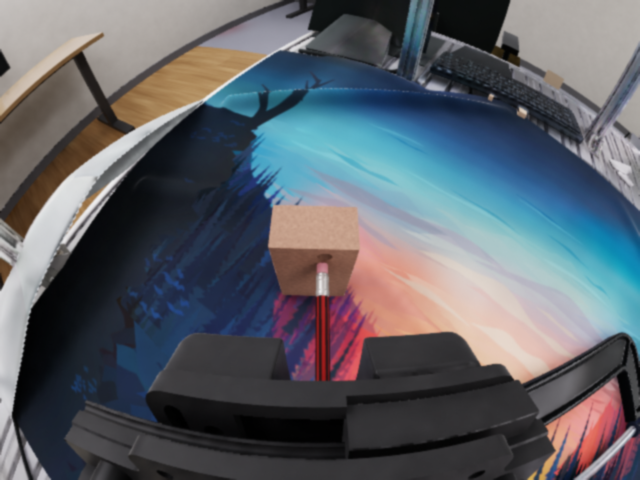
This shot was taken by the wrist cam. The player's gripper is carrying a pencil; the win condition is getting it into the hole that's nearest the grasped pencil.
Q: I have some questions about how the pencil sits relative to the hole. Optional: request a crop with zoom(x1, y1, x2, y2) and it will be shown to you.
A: zoom(290, 230, 390, 330)
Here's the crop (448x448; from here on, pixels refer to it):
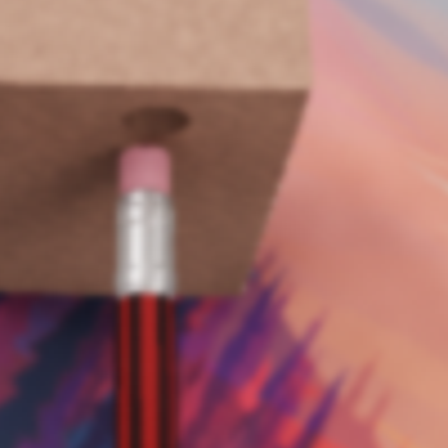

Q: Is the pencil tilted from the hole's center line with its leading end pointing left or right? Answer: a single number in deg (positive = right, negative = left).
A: -1

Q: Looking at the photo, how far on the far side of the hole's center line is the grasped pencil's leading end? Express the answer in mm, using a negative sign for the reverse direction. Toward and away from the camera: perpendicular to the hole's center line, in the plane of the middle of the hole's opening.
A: 9

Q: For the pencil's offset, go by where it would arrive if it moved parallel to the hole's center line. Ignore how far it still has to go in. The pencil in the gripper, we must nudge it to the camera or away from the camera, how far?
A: To the camera, 9 mm.

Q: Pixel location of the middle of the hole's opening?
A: (156, 120)

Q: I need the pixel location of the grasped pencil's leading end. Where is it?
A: (145, 153)

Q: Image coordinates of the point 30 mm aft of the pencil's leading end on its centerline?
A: (145, 357)

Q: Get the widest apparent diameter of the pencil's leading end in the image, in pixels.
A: 50 px

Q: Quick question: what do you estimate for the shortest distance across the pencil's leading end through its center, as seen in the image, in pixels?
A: 20 px

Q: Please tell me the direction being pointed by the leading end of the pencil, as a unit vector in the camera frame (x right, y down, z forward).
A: [0.00, -0.88, 0.48]

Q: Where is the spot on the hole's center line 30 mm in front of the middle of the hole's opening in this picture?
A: (154, 331)

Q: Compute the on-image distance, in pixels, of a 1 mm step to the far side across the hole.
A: 3.1

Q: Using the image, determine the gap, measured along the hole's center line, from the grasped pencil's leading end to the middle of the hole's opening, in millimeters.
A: 1 mm

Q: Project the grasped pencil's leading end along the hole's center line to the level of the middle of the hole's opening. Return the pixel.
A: (145, 146)

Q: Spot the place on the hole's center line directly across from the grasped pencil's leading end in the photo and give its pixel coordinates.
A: (156, 127)

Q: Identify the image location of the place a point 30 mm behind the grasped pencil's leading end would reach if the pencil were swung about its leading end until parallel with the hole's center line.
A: (142, 357)
